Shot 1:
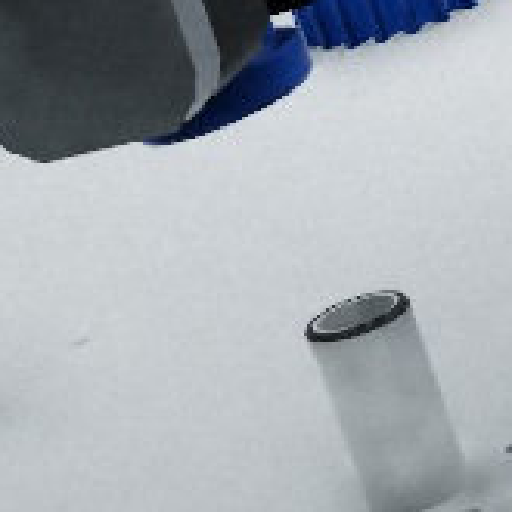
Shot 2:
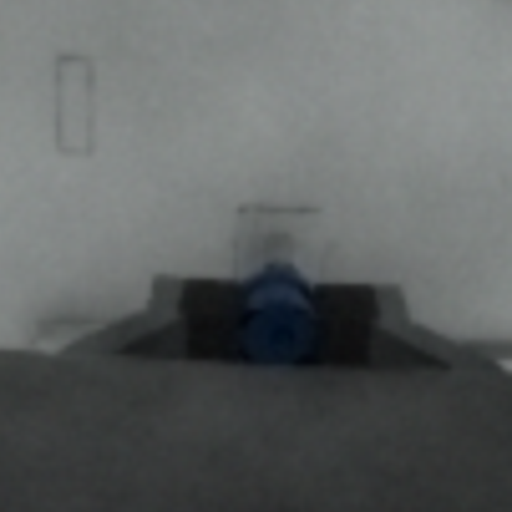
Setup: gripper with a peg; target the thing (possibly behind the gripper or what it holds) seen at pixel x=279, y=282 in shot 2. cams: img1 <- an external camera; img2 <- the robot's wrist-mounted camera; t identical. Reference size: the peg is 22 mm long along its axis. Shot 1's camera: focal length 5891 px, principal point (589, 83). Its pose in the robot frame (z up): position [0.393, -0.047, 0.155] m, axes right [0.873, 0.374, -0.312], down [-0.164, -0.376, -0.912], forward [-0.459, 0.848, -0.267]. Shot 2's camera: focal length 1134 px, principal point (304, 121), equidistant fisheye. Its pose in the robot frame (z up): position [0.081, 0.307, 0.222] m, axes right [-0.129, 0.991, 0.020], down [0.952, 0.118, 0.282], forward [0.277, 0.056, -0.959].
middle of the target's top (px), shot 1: (355, 312)
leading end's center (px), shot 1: (226, 106)
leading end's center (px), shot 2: (275, 306)
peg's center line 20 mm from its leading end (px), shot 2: (277, 351)
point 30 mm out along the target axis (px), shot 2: (279, 357)
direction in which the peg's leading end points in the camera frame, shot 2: [-0.04, -0.20, 0.98]
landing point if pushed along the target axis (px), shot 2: (276, 264)
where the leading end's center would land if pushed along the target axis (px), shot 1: (306, 325)
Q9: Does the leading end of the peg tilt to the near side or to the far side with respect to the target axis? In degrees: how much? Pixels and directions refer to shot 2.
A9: far side, 4.8 degrees
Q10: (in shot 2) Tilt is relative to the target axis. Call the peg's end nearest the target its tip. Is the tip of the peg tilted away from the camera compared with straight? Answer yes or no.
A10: yes
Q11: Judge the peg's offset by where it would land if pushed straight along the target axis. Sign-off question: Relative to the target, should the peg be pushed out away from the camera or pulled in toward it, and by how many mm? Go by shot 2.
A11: Out away from the camera, 3.9 mm
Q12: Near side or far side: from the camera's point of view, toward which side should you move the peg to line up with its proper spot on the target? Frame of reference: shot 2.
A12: Far side
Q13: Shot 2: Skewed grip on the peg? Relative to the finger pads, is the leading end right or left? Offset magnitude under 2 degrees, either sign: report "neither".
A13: neither
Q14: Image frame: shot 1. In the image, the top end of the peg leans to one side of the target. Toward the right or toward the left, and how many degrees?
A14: Toward the left, 3.9°
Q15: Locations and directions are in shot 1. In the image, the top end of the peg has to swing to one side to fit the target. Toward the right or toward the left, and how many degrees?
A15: Toward the right, 3.9°
